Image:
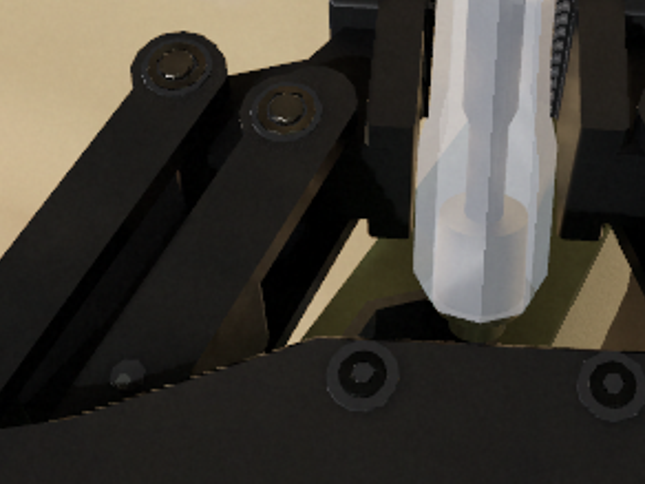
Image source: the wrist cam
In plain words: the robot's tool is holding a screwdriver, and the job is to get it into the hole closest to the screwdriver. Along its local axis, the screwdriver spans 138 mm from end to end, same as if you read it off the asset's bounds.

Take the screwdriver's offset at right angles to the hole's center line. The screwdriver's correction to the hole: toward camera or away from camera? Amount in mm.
Away from camera, 2 mm.
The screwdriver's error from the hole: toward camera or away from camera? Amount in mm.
Toward camera, 2 mm.
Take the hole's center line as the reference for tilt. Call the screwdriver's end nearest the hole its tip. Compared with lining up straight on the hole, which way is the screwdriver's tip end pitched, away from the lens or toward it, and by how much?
Toward the lens, 8°
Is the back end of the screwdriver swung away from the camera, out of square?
Yes
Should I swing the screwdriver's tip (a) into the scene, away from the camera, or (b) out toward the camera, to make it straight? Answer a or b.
a
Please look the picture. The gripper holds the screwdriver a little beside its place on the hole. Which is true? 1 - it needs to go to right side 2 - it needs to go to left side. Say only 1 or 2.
2
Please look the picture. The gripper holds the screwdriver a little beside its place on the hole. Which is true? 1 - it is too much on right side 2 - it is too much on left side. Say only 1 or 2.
1
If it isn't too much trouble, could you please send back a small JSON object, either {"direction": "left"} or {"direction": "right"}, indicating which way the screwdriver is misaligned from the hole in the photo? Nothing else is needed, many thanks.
{"direction": "right"}
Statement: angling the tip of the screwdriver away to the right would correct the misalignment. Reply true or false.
false
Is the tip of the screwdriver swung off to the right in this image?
Yes.
